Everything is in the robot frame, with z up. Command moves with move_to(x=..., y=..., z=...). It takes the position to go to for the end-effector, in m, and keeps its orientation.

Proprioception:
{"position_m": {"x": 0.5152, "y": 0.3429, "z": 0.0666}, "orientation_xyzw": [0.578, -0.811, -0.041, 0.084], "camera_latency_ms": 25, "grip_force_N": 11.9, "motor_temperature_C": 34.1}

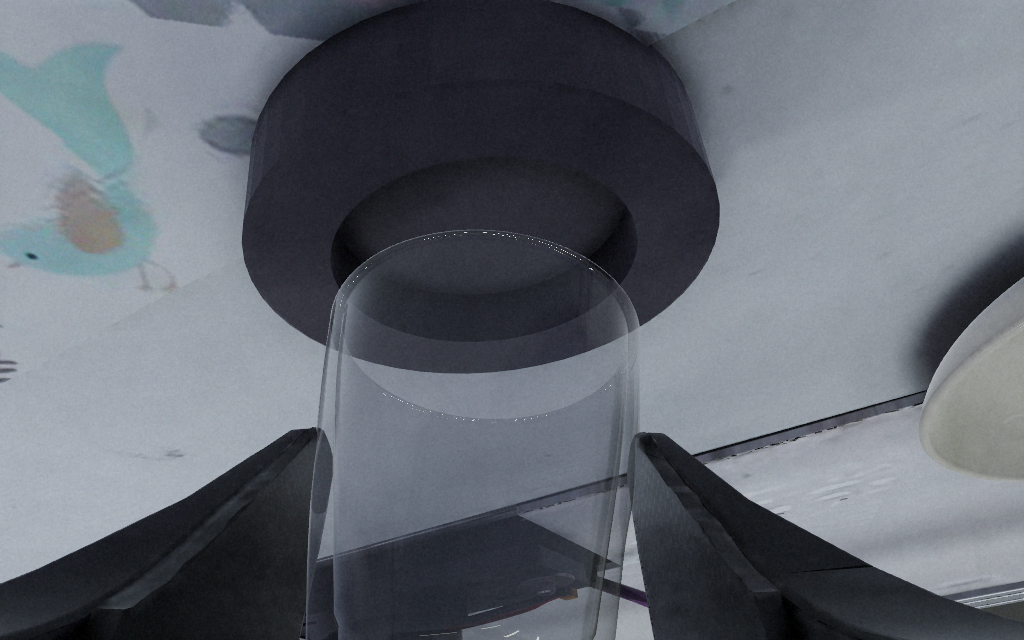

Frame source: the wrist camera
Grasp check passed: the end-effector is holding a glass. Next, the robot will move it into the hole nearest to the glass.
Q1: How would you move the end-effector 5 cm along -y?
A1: move_to(x=0.5152, y=0.2929, z=0.0666)
